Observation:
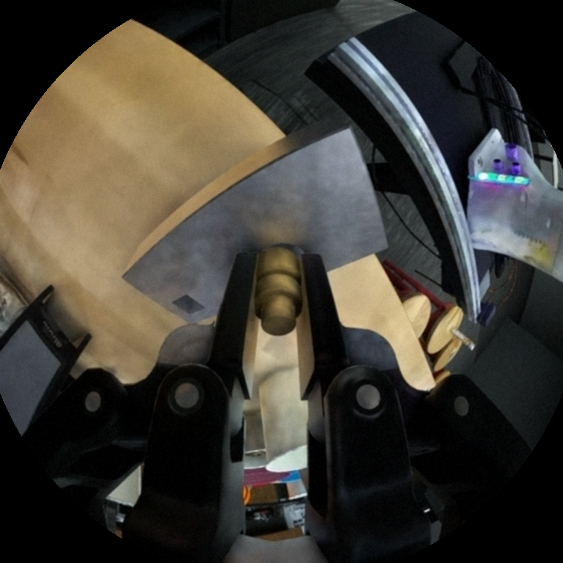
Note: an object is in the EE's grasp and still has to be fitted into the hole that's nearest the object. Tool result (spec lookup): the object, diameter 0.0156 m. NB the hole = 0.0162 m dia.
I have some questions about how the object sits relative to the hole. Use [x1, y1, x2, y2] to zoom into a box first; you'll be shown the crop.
[210, 200, 380, 370]
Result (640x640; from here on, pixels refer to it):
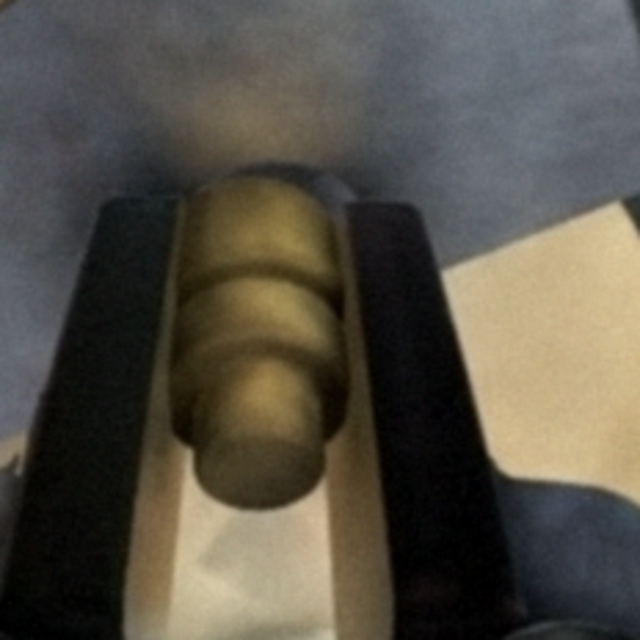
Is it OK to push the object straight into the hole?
No. Tilt the object's rear end 11° further from the camera, pivoting on its leading end. Shift the object 0.20 cm to the right. Then push it straight in.
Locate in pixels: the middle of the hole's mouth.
(272, 233)
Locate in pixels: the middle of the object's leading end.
(250, 253)
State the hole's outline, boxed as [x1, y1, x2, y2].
[181, 161, 363, 295]
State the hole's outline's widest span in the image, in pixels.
183 px
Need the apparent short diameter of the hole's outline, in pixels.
134 px
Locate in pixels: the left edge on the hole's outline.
(179, 238)
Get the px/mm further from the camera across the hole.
8.2
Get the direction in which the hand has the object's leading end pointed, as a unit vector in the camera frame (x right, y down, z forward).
[-0.04, -0.62, 0.78]
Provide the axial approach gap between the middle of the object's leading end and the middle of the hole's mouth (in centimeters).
0.19 cm
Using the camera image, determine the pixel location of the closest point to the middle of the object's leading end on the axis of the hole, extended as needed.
(273, 249)
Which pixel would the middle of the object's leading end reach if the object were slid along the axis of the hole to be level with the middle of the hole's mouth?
(250, 238)
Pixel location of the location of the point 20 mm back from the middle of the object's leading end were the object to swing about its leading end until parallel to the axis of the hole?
(258, 457)
